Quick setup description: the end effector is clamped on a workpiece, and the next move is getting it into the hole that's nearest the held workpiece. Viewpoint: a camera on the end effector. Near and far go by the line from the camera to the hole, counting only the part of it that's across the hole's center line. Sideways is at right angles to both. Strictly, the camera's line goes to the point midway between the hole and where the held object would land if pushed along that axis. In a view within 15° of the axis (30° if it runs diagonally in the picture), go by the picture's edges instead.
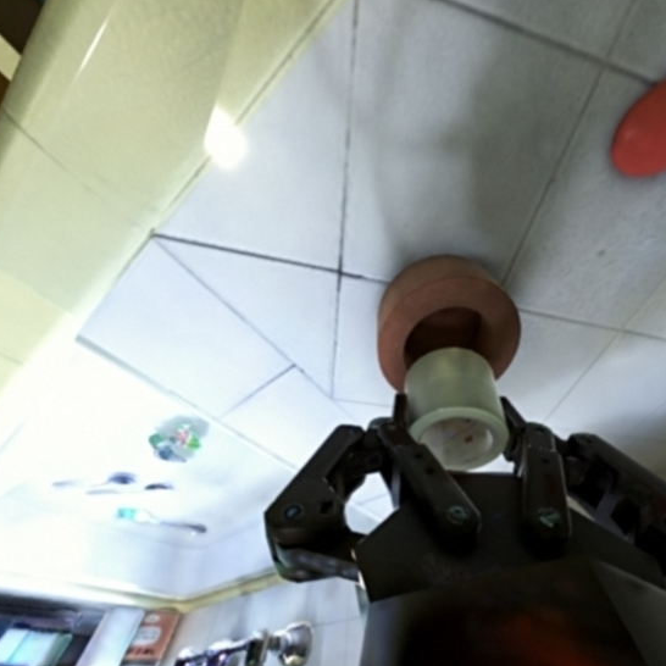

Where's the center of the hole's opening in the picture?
[448, 352]

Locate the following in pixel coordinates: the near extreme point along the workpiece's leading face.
[435, 350]

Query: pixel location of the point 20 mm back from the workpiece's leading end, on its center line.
[450, 406]

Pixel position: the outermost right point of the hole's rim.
[494, 334]

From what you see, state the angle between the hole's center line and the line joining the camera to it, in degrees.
34

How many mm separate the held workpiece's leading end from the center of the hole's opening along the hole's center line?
10 mm

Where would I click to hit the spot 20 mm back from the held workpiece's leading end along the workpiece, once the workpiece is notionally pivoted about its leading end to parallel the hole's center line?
[454, 405]

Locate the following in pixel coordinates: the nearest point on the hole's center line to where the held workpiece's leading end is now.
[451, 361]

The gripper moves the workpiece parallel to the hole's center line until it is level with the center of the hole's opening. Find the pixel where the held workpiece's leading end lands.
[445, 376]

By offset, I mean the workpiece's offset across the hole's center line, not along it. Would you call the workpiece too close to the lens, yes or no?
No

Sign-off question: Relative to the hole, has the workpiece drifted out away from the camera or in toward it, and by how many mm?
Out away from the camera, 17 mm
